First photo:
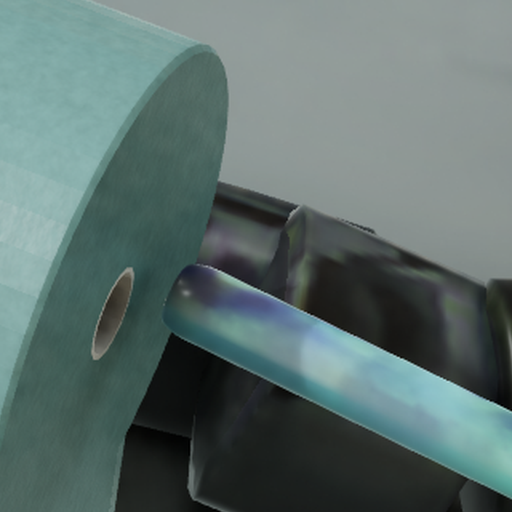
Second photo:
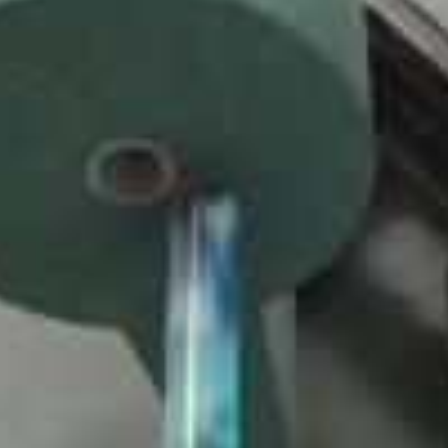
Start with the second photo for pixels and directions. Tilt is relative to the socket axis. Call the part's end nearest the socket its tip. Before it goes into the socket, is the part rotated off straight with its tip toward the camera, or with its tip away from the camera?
It's rotated with its tip toward the camera.
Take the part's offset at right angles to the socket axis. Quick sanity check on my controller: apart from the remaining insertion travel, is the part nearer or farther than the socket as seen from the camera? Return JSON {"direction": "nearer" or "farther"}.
{"direction": "farther"}
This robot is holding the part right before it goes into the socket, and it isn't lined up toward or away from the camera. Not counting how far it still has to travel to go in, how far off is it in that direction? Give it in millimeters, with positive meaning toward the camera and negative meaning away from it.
-0.8 mm
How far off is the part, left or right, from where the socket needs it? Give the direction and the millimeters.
7.9 mm right
